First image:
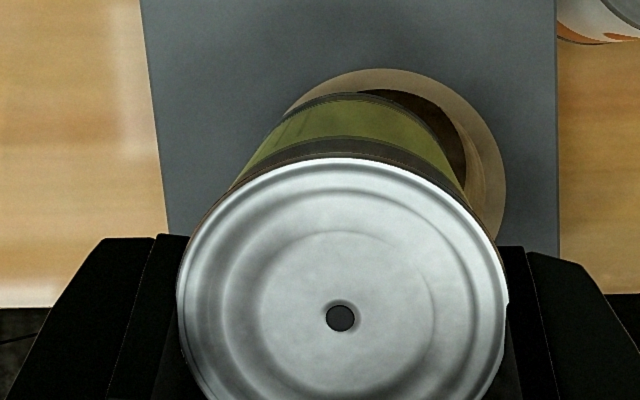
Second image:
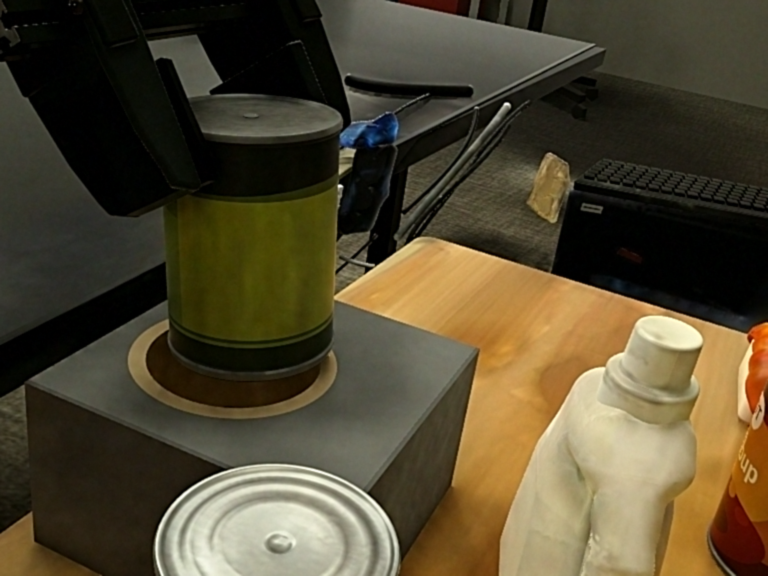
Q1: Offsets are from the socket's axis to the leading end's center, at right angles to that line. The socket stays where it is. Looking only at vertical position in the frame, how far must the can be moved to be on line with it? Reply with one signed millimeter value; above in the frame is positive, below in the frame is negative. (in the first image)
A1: -0.6 mm
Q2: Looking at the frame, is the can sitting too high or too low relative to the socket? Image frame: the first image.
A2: Too high
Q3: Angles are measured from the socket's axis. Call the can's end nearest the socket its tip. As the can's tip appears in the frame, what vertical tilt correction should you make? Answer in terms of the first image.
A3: Tip tilted down
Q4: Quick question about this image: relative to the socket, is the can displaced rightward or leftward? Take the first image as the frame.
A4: It's displaced leftward.
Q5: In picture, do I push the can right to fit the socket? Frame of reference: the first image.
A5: Yes
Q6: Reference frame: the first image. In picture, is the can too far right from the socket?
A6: No
